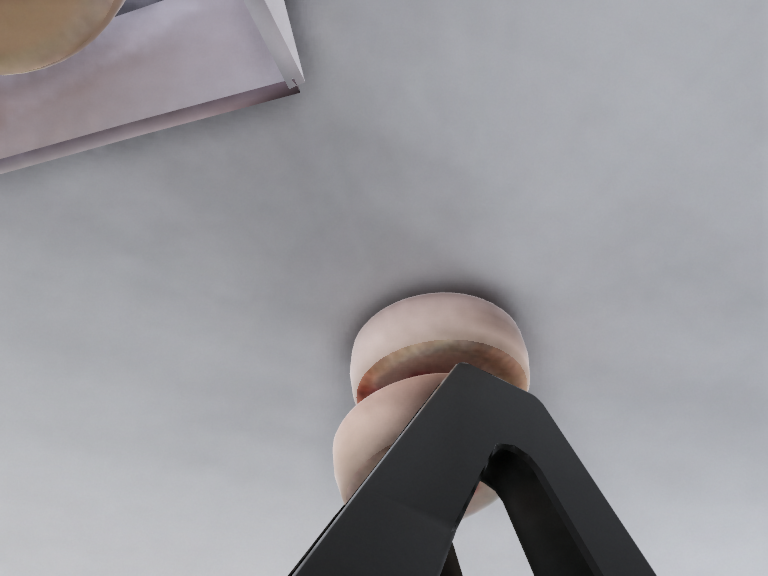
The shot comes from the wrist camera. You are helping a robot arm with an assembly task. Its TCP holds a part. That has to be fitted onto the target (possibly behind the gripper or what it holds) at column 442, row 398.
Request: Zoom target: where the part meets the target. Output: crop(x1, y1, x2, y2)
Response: crop(220, 146, 650, 576)
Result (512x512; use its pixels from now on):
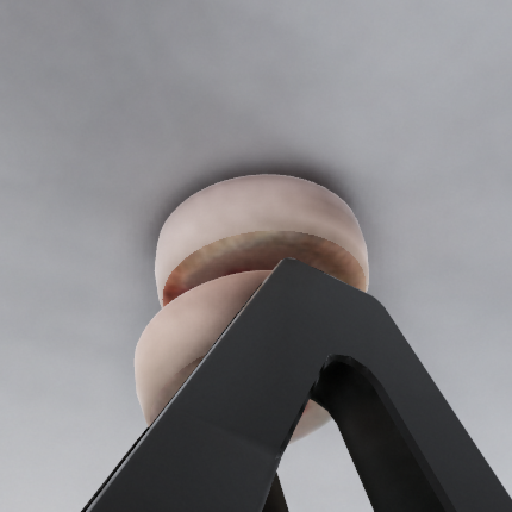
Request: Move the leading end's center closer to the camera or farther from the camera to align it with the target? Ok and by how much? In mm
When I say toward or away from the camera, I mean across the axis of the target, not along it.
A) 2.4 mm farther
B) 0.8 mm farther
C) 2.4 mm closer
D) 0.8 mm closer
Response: C
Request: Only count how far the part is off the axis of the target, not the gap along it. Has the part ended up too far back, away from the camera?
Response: Yes
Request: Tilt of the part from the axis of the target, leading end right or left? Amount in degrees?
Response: Left, 10°
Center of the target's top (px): [264, 300]
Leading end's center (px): [237, 334]
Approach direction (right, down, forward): [-0.04, -0.72, 0.69]
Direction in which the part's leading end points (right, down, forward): [-0.21, -0.68, 0.70]
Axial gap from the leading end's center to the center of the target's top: 3.0 mm
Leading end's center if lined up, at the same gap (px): [266, 320]
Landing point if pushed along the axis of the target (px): [235, 314]
